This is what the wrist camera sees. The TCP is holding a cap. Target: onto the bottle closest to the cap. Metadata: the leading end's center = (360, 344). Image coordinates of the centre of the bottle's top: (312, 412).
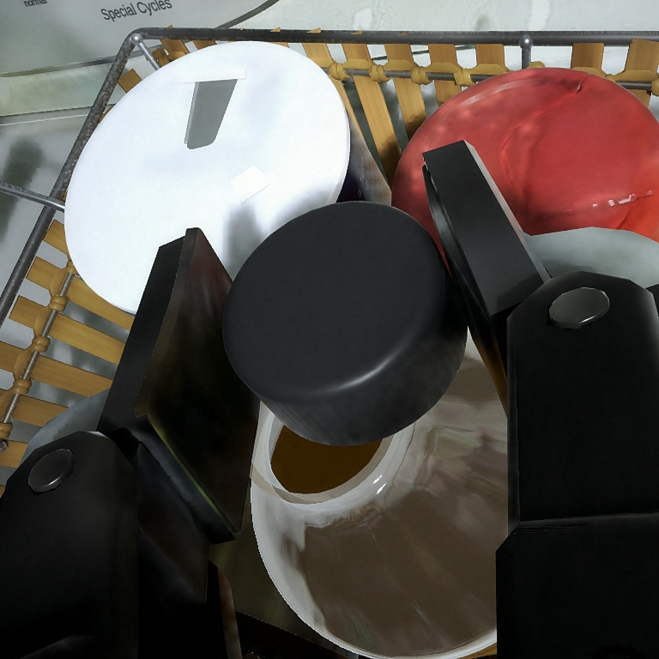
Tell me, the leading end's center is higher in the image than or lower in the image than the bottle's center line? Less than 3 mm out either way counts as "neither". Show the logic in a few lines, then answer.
Leading end at (360, 344), bottle at (312, 412)
Gap along the axis ≈ 7.7 mm
Pushed straight on, it lands at (376, 363)
Its miss has a component of 41.3 px up in the image
Scale that way ≈ 6.5 px/mm
Offset = 41.3 / 6.5 = 6.4 mm
Answer: Higher

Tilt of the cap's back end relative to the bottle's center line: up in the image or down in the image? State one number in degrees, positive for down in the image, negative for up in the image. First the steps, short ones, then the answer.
Leading end at (360, 344)
10 mm back along its center line: (335, 304)
If it were straight, that would be at (336, 315)
The difference has a component of 10.9 px up in the image
At about 7.21 px/mm, that's 10.9 / 7.21 = 1.5 mm
Its back end leans asin(1.5 / 10) = 9° that way, so its leading end points down in the image
Answer: -9

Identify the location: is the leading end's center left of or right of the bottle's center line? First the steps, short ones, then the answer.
Leading end at (360, 344), bottle at (312, 412)
Gap along the axis ≈ 7.7 mm
Pushed straight on, it lands at (376, 363)
Its miss has a component of 65.3 px right
Scale that way ≈ 6.54 px/mm
Offset = 65.3 / 6.54 = 10.0 mm
Answer: Right

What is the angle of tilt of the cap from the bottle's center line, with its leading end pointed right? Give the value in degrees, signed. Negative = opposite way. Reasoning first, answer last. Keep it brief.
Leading end at (360, 344)
10 mm back along its center line: (335, 304)
If it were straight, that would be at (336, 315)
The difference has a component of 1.0 px left
At about 7.6 px/mm, that's 1.0 / 7.6 = 0.1 mm
Its back end leans asin(0.1 / 10) = 1° that way, so its leading end points right
Answer: 1
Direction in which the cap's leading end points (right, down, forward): [0.35, 0.51, 0.79]
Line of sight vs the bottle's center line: 27°
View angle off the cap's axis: 36°
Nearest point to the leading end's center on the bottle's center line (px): (292, 396)
